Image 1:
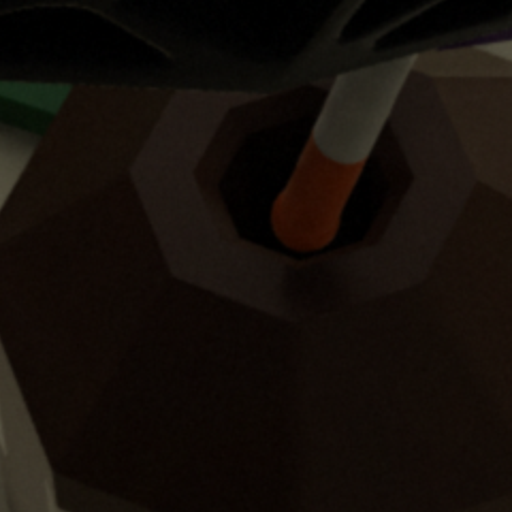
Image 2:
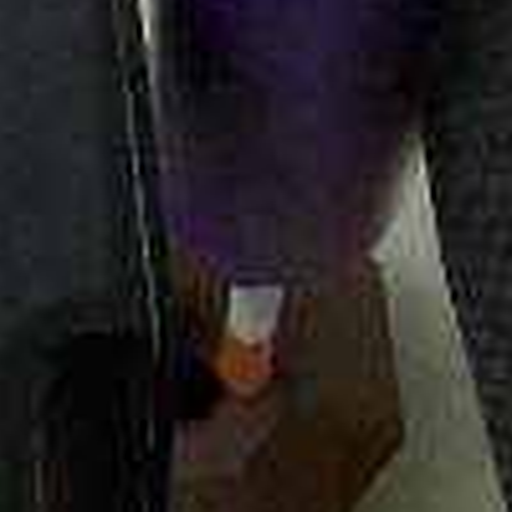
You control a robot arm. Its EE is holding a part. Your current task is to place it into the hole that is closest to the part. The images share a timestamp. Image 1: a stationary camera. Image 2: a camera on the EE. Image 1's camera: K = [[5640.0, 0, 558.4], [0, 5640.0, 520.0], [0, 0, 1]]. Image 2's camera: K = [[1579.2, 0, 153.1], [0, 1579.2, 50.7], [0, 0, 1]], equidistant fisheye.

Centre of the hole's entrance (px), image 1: [303, 175]
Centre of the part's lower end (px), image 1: [296, 235]
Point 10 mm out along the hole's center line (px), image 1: [298, 92]
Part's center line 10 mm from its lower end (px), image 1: [335, 154]
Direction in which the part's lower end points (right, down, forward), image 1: [-0.29, 0.49, 0.82]
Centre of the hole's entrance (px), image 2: [175, 362]
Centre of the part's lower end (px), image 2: [242, 377]
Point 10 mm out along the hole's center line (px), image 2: [172, 346]
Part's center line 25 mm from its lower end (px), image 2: [263, 248]
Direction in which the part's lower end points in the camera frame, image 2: [-0.02, 0.58, 0.81]
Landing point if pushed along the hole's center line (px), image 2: [241, 380]
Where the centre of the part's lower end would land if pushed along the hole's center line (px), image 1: [298, 255]
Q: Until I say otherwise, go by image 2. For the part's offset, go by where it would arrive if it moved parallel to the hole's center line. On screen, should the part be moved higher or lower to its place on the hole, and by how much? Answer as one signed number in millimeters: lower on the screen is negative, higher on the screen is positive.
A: +1.8 mm
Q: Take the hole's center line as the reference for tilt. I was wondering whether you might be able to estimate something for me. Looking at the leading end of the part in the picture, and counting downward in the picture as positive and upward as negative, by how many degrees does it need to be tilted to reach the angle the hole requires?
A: -16°
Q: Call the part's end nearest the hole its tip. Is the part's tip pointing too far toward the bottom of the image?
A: Yes
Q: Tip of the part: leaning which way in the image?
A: Left
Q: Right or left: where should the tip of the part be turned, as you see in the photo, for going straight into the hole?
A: right
